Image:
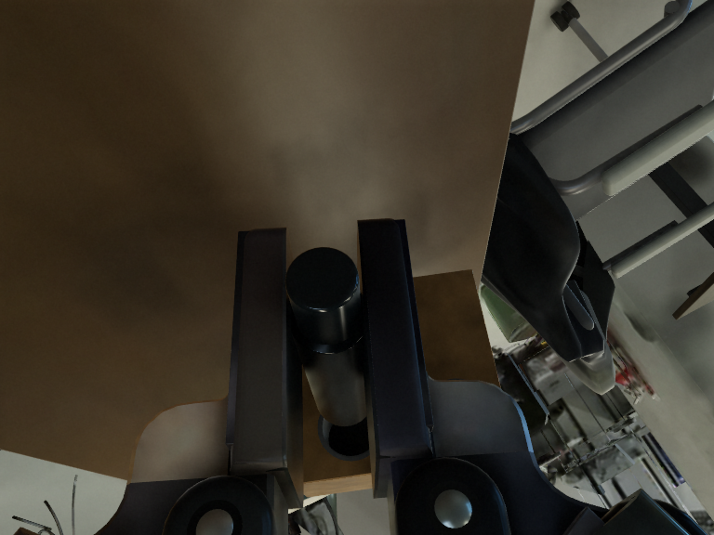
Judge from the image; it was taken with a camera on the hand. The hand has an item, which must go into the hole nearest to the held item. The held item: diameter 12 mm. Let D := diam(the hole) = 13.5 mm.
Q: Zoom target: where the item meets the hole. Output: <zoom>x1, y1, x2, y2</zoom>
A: <zoom>230, 300, 430, 500</zoom>
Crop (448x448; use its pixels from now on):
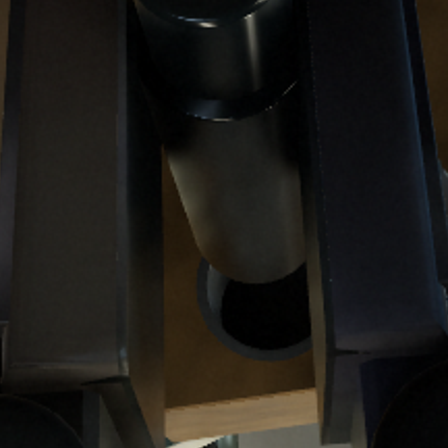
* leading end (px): (256, 220)
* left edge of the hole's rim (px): (206, 283)

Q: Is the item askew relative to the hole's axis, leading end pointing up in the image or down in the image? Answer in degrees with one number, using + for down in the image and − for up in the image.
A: 1
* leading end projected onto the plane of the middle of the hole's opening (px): (269, 262)

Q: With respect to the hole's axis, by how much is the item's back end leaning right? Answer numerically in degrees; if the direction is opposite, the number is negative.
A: 1

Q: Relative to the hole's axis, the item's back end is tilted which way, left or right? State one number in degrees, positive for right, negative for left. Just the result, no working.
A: 1

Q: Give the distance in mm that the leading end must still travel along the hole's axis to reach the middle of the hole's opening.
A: Hard to tell from nearly end-on: probably 15 to 30 mm. A look from the side would settle it.
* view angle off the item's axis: 17°

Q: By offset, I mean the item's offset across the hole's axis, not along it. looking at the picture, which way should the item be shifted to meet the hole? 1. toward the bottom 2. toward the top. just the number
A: 1

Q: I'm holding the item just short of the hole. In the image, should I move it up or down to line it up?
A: down
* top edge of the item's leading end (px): (257, 158)
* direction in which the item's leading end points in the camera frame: [0.04, 0.48, 0.88]
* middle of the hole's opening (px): (270, 282)
